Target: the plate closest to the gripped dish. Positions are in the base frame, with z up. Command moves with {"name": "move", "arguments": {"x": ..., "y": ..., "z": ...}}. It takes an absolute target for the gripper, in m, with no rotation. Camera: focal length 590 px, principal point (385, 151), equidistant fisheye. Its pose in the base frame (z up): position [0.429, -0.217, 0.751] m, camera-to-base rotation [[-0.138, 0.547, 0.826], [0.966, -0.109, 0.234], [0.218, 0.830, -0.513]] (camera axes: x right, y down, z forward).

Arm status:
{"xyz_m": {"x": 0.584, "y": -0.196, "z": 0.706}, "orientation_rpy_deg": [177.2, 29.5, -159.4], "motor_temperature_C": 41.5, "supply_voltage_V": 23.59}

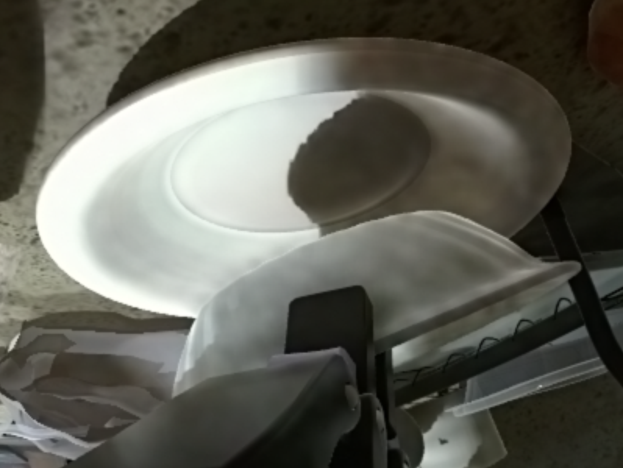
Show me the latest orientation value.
[177.2, 29.5, -159.4]
